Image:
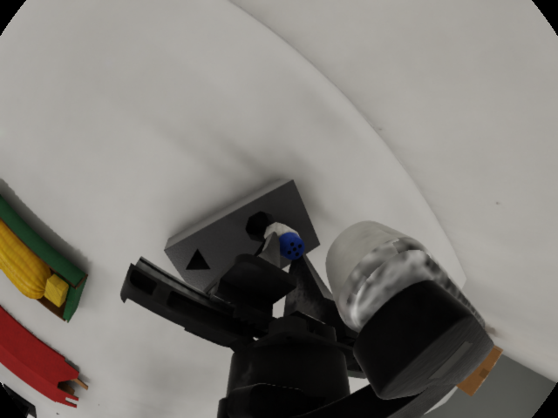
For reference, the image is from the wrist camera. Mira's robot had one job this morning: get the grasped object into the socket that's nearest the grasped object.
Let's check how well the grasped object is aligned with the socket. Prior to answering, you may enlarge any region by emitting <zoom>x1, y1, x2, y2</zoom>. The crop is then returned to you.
<zoom>220, 170, 320, 270</zoom>
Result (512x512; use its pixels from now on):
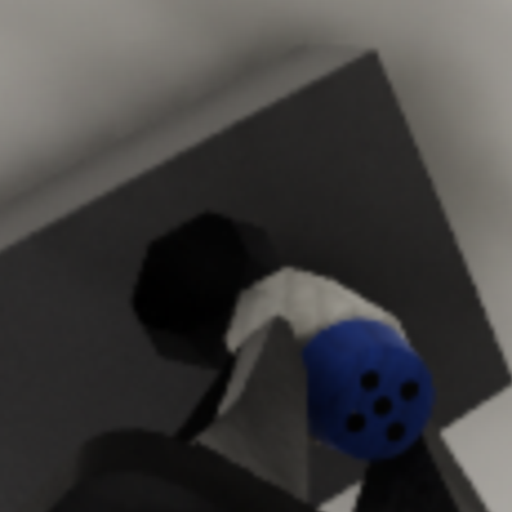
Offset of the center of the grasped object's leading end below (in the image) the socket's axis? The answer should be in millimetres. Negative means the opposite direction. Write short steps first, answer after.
Leading end at [287, 330], socket at [211, 292]
Gap along the axis ≈ 8.6 mm
Pushed straight in, it lands at [272, 318]
Its miss has a component of 31.3 px toward the bottom of the picture
Scale that way ≈ 5.28 px/mm
Offset = 31.3 / 5.28 = 5.9 mm
So: 5.9
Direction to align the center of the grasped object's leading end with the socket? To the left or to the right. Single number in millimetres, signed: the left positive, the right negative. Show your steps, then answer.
Leading end at [287, 330], socket at [211, 292]
Gap along the axis ≈ 8.6 mm
Pushed straight in, it lands at [272, 318]
Its miss has a component of 60.5 px to the right
Scale that way ≈ 5.23 px/mm
Offset = 60.5 / 5.23 = 11.6 mm
So: 11.6
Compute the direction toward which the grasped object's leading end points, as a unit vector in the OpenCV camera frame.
[-0.31, -0.13, 0.94]
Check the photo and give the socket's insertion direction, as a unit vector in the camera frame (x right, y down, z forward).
[-0.35, -0.16, 0.92]
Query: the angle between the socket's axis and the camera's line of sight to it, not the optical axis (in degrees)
21
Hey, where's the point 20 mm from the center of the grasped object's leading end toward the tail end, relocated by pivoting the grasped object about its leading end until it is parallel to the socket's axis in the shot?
[329, 362]
